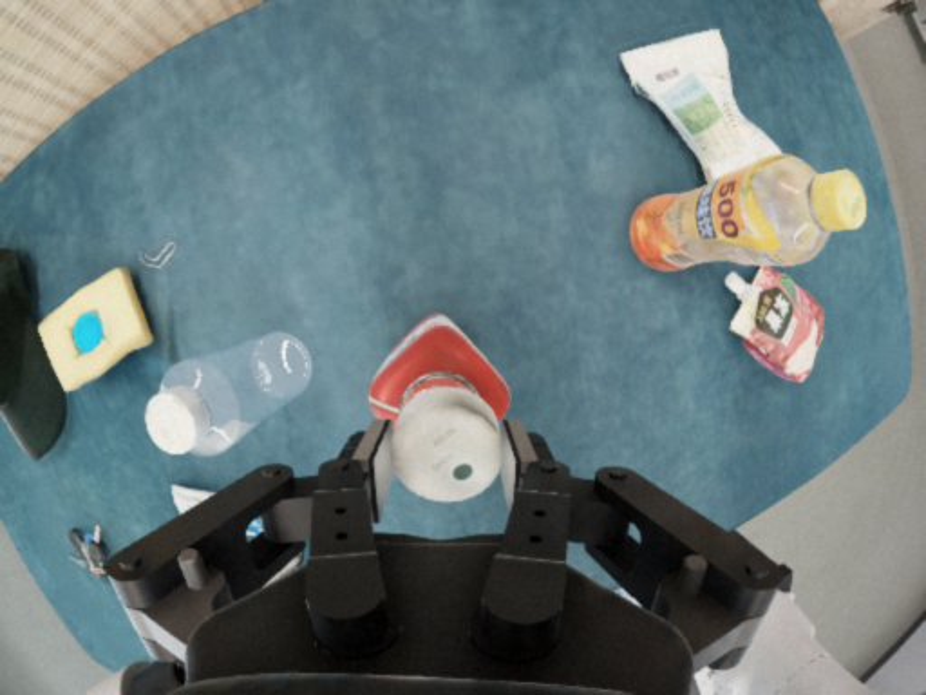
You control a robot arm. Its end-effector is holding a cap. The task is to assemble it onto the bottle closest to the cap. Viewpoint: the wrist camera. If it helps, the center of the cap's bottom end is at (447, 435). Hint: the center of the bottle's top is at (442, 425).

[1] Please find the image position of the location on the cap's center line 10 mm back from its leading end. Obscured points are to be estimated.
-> (447, 447)

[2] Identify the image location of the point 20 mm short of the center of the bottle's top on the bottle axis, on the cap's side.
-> (444, 442)

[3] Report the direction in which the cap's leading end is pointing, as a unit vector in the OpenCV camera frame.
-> [-0.01, -0.26, 0.97]

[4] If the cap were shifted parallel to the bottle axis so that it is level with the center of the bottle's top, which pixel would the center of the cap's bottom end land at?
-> (446, 425)

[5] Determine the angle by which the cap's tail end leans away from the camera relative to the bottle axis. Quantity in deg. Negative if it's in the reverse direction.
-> 6.7

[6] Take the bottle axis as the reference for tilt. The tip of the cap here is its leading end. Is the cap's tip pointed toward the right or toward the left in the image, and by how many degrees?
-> Toward the right, 4.5°

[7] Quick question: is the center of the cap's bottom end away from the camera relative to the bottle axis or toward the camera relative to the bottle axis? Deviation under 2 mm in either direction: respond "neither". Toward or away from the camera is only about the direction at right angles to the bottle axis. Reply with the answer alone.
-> neither

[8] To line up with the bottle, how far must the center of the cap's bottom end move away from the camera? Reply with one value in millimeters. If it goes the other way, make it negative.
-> 0
